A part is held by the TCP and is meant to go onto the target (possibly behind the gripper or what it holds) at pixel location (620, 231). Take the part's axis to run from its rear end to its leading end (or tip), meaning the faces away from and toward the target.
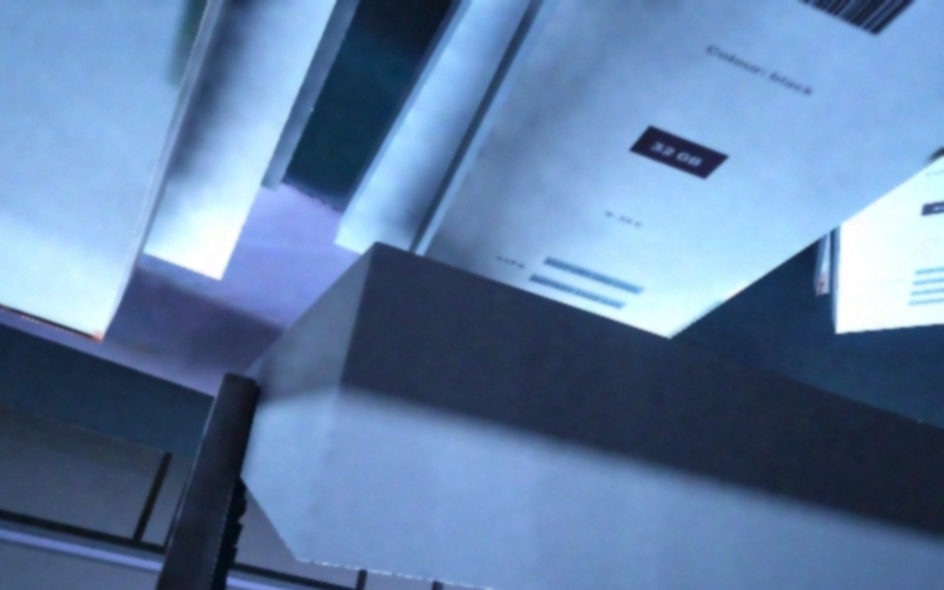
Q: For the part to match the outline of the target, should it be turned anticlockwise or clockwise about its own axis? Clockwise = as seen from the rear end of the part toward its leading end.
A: anticlockwise
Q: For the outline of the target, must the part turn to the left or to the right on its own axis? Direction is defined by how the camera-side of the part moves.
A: left
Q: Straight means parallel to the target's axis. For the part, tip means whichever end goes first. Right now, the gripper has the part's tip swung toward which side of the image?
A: Right
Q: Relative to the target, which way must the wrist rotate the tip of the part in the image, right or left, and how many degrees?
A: Left, 6 degrees
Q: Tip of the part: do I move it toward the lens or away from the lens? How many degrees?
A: Away from the lens, 16°
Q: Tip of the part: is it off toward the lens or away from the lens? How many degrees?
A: Toward the lens, 16°
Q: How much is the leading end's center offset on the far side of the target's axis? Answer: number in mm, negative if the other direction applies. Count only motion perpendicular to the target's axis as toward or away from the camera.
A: -8.8
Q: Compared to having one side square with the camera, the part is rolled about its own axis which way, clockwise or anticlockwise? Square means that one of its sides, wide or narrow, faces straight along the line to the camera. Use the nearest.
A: clockwise
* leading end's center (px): [472, 397]
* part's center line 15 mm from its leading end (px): [458, 467]
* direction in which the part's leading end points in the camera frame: [0.21, -0.95, 0.24]
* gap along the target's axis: 54.1 mm
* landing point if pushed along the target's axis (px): [495, 206]
